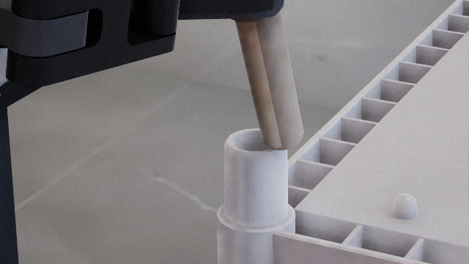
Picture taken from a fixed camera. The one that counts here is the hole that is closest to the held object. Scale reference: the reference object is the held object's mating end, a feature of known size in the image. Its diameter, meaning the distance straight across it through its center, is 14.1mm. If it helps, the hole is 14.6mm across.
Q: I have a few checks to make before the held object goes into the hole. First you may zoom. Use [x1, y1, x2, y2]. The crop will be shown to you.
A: [190, 0, 420, 230]
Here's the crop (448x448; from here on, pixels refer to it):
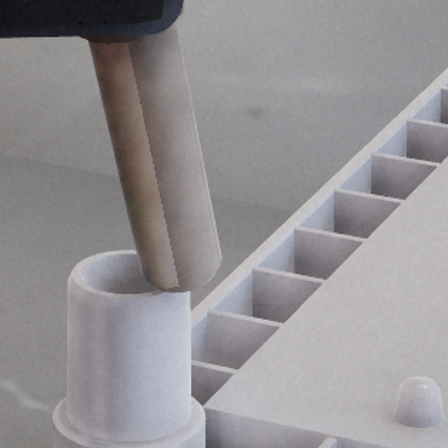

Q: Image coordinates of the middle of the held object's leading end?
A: (182,276)

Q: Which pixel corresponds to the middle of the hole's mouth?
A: (128,273)

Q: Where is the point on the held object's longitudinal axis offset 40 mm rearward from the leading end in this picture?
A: (137,63)

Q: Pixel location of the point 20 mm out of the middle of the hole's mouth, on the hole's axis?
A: (128,161)

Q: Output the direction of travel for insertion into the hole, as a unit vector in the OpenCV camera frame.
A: [0.01, 0.91, 0.42]

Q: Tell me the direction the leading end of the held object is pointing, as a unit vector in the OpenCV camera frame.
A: [0.19, 0.84, 0.52]

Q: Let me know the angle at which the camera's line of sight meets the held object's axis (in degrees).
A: 58 degrees

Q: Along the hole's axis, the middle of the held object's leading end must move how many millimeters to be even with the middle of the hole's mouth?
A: 2.1 mm

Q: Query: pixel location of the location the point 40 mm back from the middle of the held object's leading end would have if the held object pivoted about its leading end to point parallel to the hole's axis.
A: (183,46)

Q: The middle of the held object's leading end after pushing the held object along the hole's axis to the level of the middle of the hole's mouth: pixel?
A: (182,288)

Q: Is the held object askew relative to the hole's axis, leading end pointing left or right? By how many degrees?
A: right, 10 degrees

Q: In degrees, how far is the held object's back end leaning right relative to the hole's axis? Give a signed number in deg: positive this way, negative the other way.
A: -10

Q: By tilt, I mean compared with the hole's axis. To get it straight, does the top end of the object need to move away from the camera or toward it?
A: Away

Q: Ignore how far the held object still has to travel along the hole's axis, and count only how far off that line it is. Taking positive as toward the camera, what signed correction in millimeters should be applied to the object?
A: -5.7 mm
